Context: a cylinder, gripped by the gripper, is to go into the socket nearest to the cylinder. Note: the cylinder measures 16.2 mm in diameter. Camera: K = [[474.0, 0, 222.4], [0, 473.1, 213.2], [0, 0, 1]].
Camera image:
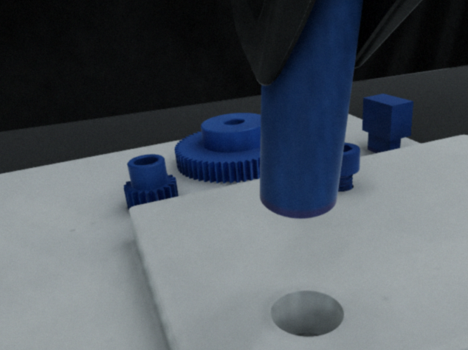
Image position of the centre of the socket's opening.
(306, 311)
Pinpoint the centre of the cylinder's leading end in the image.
(297, 197)
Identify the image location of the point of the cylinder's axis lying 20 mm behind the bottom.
(304, 109)
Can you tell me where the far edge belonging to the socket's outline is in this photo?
(305, 290)
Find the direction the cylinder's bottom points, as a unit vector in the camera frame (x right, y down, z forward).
[0.03, 0.81, 0.59]
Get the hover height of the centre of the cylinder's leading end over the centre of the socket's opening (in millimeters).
29.0
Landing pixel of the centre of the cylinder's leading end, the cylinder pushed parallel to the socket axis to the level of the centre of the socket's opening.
(301, 307)
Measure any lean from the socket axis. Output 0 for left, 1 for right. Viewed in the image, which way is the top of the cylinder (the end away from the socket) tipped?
1
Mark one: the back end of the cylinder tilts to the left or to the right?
right
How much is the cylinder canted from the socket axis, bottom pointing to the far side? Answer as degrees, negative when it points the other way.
9
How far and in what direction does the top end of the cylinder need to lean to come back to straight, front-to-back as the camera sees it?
9° away from the camera
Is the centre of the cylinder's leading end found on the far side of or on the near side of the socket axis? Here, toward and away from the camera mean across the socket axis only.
Far side
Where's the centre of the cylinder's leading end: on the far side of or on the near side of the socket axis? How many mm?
1.7 mm to the far side
